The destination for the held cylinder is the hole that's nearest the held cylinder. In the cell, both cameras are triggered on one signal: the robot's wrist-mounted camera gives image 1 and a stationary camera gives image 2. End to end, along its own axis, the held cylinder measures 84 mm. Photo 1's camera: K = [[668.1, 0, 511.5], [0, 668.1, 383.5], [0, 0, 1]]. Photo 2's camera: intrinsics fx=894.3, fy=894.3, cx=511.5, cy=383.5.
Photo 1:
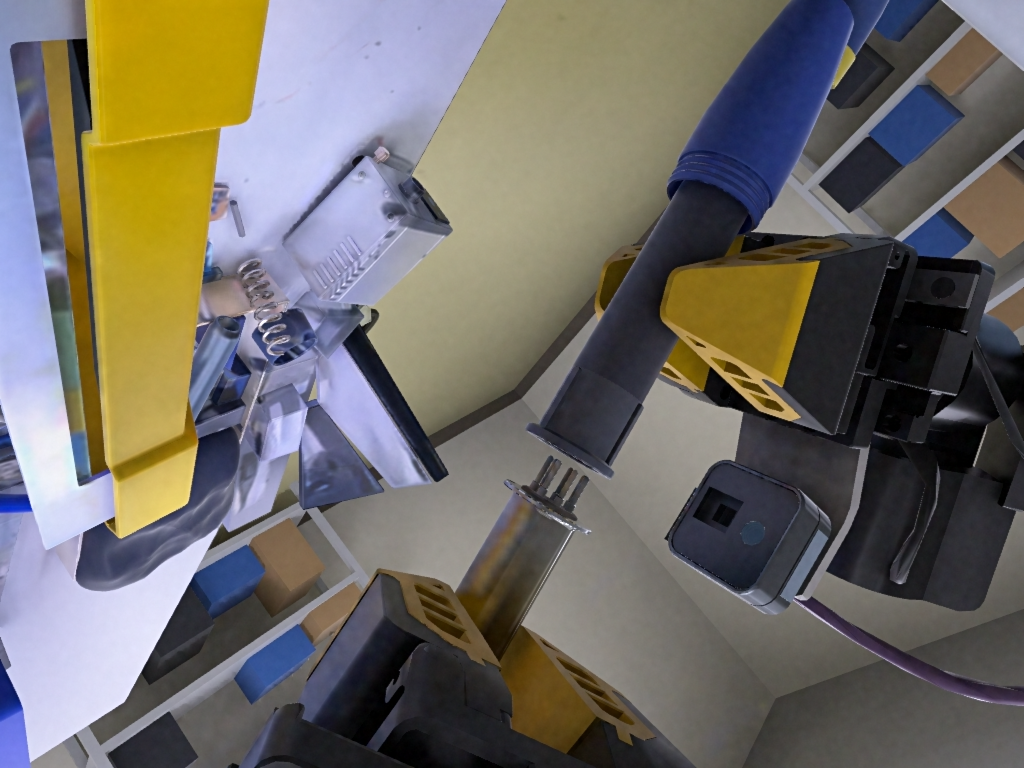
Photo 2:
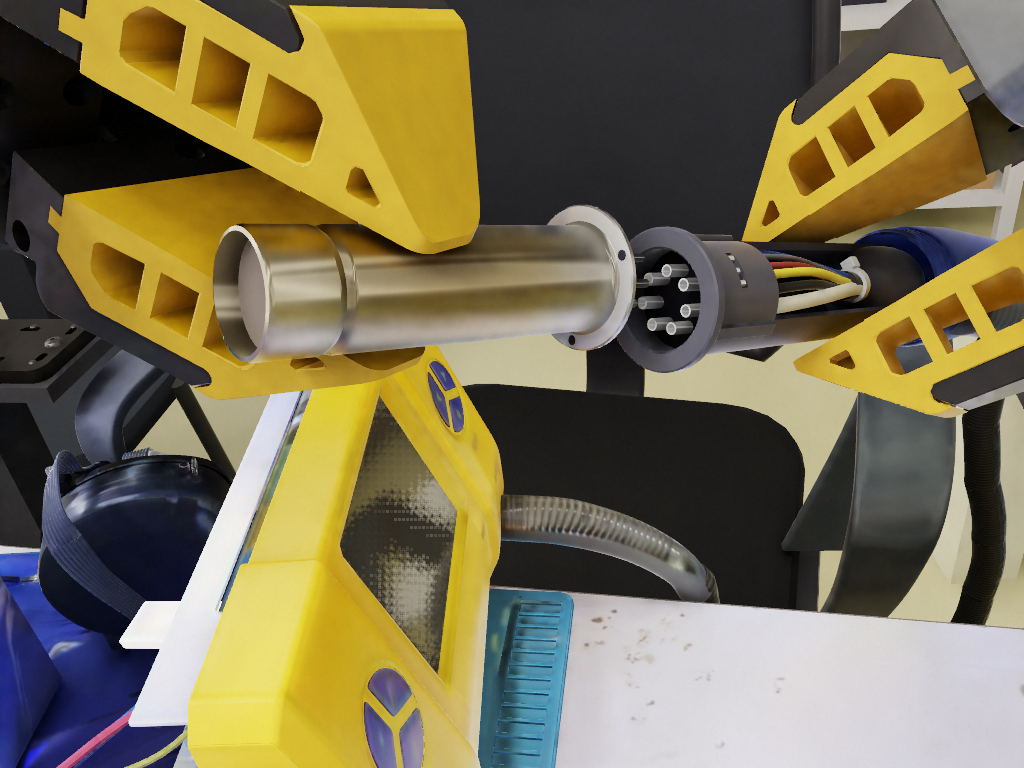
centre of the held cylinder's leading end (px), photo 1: [570, 466]
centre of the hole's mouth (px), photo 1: [567, 454]
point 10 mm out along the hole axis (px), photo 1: [550, 483]
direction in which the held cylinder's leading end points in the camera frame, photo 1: [0.51, -0.86, 0.07]
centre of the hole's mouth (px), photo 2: [658, 300]
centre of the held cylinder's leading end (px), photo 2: [626, 276]
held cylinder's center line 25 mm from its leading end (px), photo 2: [536, 280]
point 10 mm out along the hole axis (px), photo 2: [624, 302]
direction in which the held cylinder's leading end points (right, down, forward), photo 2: [0.77, -0.11, 0.63]
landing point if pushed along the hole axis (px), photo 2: [635, 275]
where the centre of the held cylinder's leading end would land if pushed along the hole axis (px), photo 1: [575, 458]
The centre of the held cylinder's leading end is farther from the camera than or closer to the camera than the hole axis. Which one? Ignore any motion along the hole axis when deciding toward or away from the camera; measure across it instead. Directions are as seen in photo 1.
closer
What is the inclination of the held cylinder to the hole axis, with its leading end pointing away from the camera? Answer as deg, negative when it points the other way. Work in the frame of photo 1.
-1
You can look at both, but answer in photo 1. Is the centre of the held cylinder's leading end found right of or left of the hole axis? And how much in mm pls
2.6 mm right
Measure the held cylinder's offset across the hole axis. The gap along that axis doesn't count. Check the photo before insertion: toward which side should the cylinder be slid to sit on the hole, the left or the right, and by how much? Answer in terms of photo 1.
The left, 2.6 mm
